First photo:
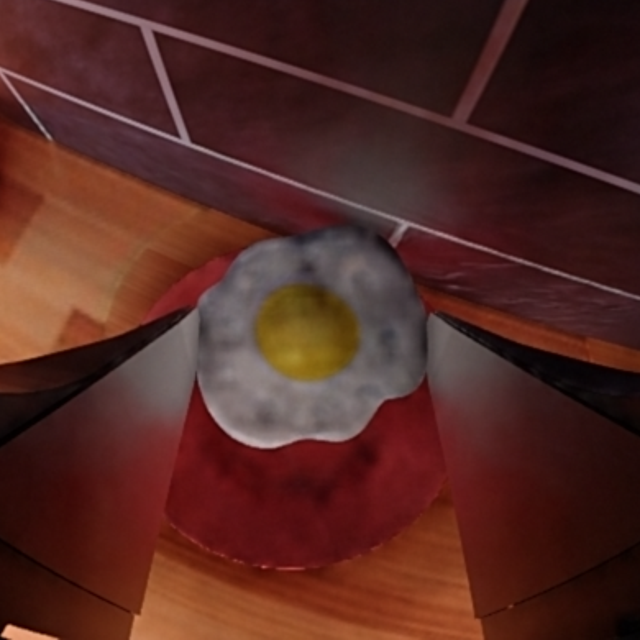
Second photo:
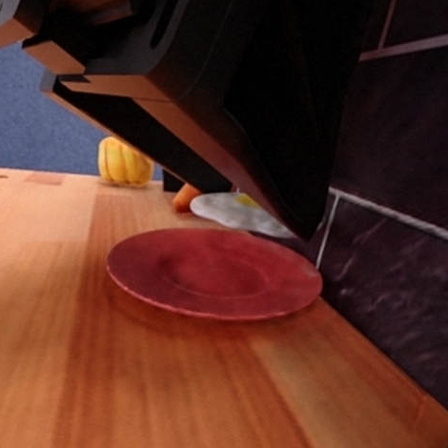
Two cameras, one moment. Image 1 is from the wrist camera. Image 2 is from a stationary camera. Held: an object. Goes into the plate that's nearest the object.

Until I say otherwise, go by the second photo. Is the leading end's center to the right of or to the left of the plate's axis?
right
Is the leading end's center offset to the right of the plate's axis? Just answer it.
yes
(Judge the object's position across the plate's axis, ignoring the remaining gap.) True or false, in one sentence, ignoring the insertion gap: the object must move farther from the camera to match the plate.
False, it must not move farther from the camera.
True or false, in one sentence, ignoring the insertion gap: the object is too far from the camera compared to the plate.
True, it is too far from the camera.
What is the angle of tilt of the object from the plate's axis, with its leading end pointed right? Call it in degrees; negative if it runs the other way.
1
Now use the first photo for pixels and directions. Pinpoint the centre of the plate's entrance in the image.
(295, 407)
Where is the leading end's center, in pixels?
(308, 335)
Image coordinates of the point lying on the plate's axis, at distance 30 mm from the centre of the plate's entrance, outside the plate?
(295, 409)
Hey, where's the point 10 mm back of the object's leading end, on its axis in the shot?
(309, 330)
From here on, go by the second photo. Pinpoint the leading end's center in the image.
(258, 218)
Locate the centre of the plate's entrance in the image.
(219, 261)
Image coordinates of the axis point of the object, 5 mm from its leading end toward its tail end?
(260, 207)
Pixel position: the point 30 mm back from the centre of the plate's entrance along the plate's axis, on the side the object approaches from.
(226, 192)
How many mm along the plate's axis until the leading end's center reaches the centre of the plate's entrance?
19 mm
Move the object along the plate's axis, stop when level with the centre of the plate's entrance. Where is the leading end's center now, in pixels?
(252, 258)
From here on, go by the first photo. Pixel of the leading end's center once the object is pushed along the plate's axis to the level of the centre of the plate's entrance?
(307, 343)
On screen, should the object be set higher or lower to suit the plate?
lower
